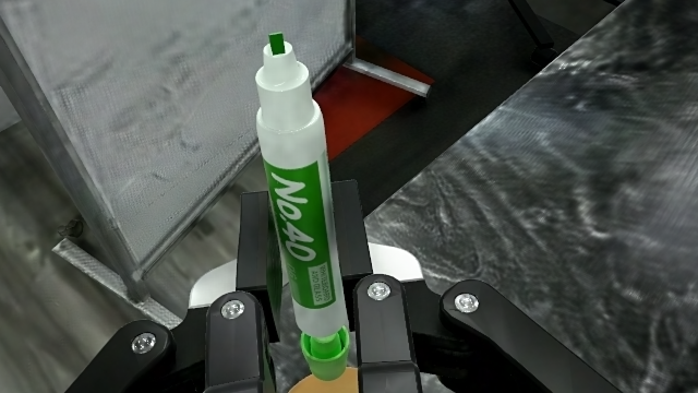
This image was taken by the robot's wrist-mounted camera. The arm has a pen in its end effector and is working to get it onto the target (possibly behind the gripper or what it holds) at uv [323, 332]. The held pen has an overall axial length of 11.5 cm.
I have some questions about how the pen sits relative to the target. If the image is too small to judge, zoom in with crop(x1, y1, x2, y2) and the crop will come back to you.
crop(280, 250, 390, 360)
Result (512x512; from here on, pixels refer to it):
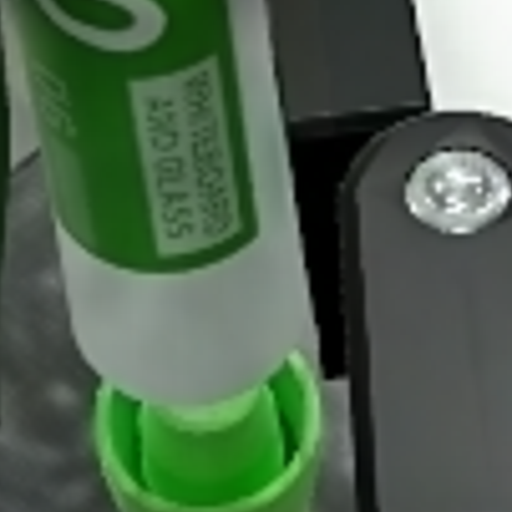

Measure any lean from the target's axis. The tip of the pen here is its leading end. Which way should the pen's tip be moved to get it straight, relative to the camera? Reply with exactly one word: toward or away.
away

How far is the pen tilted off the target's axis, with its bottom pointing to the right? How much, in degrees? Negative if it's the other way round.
1
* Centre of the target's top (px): [203, 384]
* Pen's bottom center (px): [191, 304]
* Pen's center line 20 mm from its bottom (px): [167, 155]
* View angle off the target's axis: 26 degrees
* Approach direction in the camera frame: [0.02, 0.62, 0.78]
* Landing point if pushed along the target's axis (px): [202, 391]
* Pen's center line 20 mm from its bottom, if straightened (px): [174, 172]
